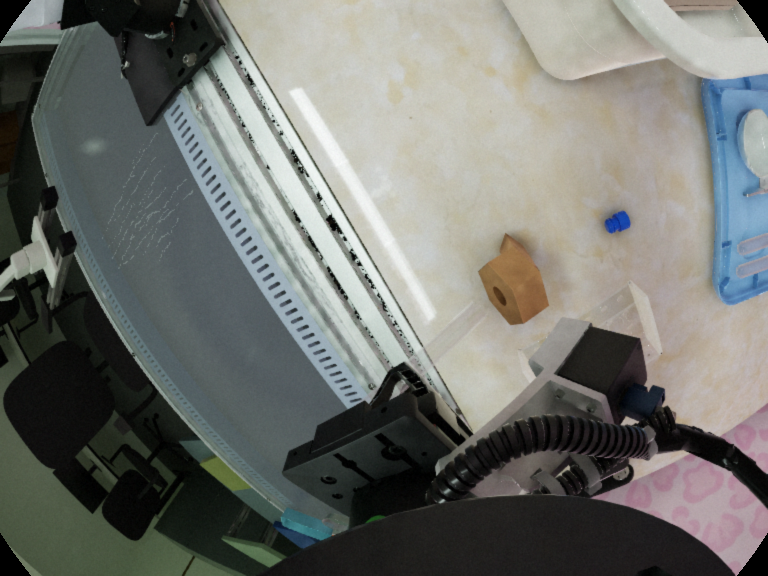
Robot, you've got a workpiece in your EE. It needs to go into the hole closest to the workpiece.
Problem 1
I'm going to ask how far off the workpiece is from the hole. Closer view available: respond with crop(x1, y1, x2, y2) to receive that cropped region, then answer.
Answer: crop(380, 240, 540, 400)
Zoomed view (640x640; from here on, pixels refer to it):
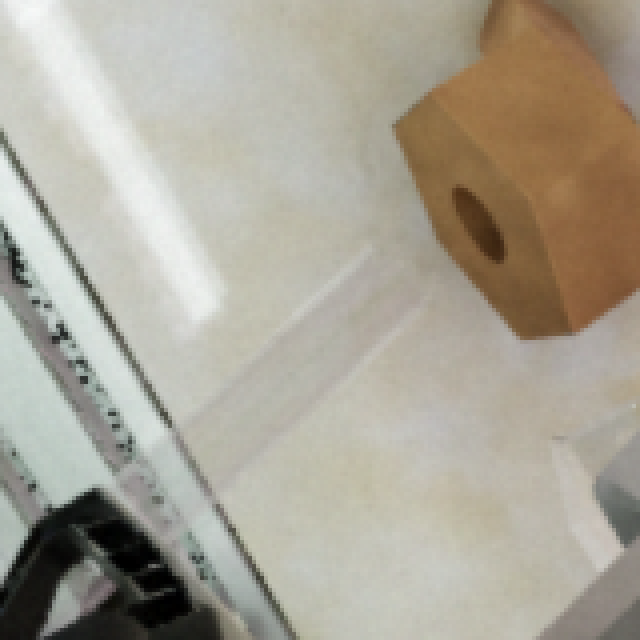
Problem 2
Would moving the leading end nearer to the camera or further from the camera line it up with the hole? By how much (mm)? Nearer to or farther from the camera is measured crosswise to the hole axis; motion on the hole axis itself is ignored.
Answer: Hard to tell from this view: somewhere between 2 mm further and 11 mm further. A closer look or another angle would help.
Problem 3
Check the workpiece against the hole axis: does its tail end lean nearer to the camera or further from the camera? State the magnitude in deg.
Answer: Nearer, 1°
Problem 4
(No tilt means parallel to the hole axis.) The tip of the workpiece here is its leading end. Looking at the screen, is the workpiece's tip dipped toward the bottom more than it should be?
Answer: No
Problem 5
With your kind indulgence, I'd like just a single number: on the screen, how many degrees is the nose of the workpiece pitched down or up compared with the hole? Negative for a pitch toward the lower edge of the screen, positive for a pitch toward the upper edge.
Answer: +11°
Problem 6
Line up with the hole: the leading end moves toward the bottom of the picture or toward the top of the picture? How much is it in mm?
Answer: 0 mm
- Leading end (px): (397, 276)
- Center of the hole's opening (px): (479, 224)
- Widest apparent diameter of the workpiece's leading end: 86 px
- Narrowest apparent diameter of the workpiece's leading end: 23 px
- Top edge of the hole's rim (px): (455, 186)
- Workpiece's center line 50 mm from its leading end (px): (185, 472)
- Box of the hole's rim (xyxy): [453, 185, 506, 263]
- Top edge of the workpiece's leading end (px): (368, 244)
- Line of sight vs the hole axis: 71°
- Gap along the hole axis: 19 mm
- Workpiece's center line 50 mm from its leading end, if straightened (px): (152, 426)
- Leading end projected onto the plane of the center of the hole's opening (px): (483, 220)
